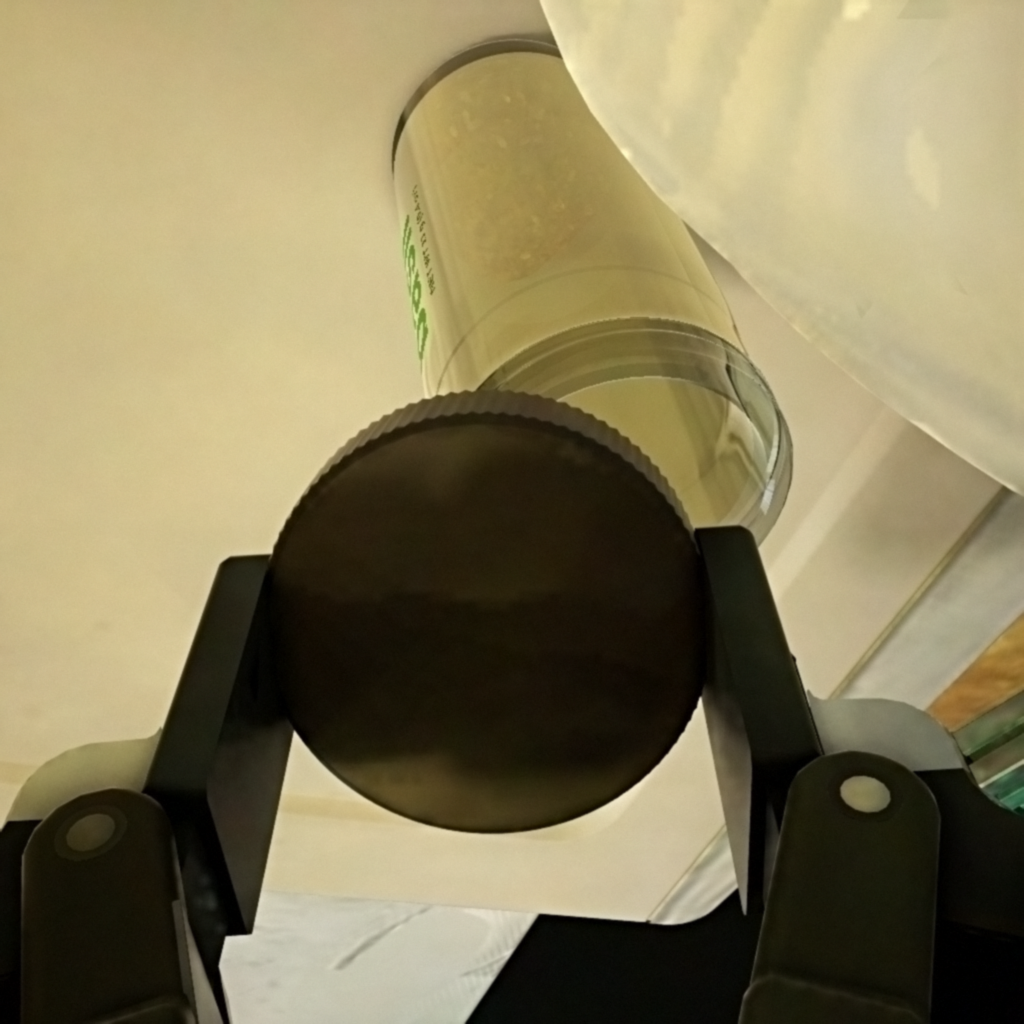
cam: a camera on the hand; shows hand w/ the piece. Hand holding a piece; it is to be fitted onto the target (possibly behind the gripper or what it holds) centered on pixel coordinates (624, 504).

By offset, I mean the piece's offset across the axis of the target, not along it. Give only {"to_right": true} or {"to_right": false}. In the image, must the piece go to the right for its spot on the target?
{"to_right": true}

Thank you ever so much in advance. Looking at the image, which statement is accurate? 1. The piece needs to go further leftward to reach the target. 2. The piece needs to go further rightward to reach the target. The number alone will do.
2

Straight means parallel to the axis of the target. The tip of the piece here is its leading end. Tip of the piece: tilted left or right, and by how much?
Right by 5°

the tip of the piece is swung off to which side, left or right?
right

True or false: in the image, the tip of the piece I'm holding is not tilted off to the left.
True

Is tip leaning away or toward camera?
away
